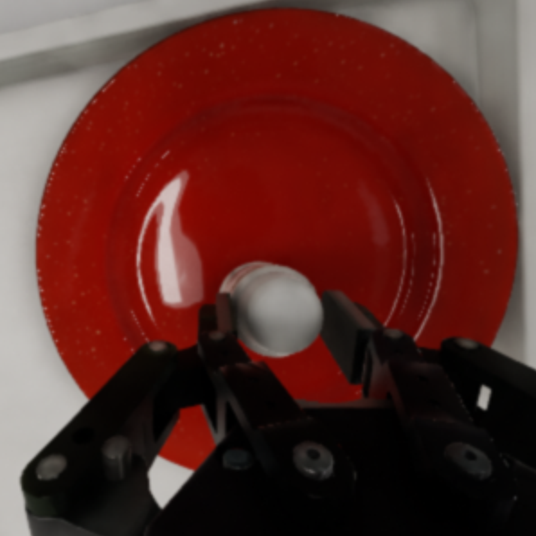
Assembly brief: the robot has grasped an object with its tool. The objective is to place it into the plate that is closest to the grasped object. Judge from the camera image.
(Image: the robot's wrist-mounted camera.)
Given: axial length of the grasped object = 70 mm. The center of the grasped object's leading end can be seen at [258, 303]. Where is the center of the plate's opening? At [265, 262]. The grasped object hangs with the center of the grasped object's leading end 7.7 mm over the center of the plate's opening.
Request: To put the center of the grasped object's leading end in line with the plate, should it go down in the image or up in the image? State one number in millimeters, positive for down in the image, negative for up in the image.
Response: -21.7
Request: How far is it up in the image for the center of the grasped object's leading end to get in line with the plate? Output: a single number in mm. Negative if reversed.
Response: +21.7
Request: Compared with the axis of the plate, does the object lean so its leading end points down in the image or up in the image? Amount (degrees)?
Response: 10.5 deg down
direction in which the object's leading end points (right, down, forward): [0.04, -0.01, 1.00]
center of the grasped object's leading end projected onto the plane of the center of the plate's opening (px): [256, 299]
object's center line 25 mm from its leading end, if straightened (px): [265, 316]
